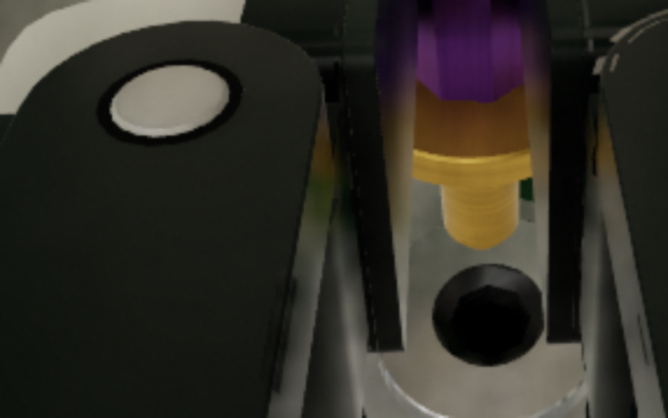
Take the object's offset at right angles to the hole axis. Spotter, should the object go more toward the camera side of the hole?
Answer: Yes

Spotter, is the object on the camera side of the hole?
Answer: No

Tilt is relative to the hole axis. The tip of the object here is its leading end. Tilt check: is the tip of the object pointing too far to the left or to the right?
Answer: left

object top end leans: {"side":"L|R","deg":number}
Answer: {"side":"R","deg":2}

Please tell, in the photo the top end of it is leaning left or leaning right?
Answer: right

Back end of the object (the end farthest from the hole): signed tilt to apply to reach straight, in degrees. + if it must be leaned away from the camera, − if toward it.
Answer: -2°

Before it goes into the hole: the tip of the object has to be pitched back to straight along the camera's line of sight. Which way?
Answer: Away from the lens

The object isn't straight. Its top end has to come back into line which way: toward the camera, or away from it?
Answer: toward
